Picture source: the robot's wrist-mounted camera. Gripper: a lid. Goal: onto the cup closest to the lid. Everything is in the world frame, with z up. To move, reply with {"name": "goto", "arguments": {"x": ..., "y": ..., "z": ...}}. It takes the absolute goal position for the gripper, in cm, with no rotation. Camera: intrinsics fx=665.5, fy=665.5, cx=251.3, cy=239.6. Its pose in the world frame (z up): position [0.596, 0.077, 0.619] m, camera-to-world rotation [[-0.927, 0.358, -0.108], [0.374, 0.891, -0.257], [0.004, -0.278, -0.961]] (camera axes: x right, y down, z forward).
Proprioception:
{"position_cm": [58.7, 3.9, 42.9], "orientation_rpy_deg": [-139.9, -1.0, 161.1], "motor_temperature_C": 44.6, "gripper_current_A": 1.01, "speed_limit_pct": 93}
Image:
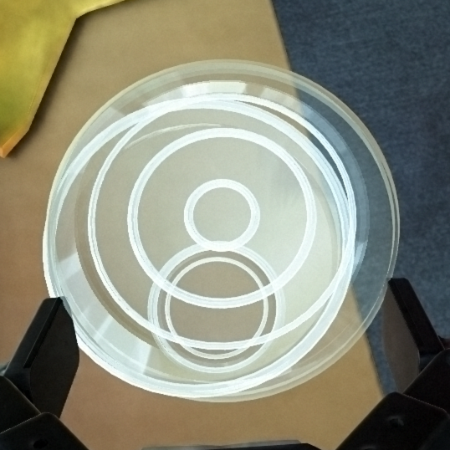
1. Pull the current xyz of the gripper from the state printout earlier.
[58.7, 3.9, 42.9]

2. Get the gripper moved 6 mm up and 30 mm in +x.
{"name": "goto", "arguments": {"x": 61.7, "y": 3.9, "z": 43.5}}
